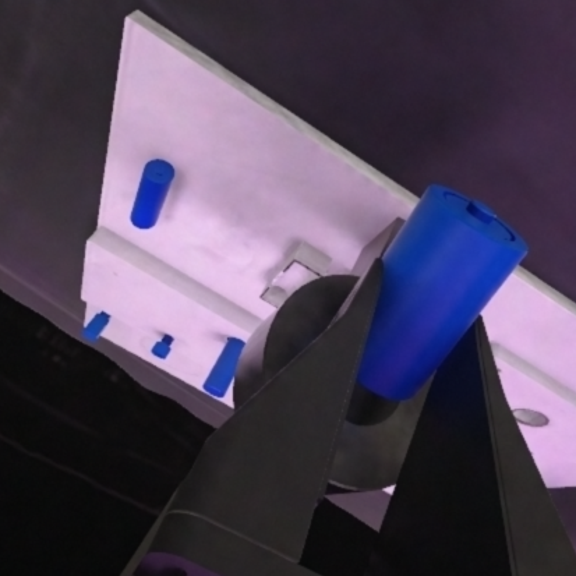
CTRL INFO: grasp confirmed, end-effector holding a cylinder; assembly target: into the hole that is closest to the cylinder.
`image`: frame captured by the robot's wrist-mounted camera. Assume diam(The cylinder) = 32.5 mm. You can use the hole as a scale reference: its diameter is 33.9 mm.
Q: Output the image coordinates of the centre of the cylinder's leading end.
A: (375, 359)
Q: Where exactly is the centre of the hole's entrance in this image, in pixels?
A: (361, 369)
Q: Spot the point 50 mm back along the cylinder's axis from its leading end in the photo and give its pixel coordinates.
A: (462, 237)
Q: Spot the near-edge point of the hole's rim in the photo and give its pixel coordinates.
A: (319, 390)
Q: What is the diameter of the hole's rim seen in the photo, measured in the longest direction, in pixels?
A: 109 px
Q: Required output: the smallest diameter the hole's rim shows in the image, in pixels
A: 87 px
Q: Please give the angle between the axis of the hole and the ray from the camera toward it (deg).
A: 32.6 degrees
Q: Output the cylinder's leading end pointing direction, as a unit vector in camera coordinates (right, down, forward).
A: [-0.48, 0.82, 0.31]
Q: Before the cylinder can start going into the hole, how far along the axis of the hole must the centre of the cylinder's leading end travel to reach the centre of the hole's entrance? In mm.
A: 7.5 mm
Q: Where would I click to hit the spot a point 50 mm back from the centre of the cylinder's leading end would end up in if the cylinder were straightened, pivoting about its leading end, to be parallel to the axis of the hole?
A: (479, 306)
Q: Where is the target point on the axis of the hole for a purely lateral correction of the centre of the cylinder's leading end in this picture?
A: (372, 363)
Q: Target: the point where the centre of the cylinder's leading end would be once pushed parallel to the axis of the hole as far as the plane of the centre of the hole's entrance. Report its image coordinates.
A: (364, 365)
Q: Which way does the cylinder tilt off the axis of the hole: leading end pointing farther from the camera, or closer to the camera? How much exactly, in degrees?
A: Closer, 20.3 degrees
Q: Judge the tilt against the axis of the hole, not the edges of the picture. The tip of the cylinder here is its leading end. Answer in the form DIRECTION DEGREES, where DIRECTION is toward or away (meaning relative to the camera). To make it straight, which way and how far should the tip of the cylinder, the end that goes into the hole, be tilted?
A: away 20.3
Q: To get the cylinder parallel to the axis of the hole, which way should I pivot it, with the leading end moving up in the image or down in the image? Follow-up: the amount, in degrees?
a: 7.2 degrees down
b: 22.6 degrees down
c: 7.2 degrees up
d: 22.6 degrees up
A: d
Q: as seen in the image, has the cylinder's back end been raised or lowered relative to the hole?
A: it's been raised.
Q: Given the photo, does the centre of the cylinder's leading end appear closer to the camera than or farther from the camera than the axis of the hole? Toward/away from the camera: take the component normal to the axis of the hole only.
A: Farther
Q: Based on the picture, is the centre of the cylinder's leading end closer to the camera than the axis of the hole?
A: No
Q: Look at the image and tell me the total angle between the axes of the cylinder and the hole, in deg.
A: 30.0 degrees
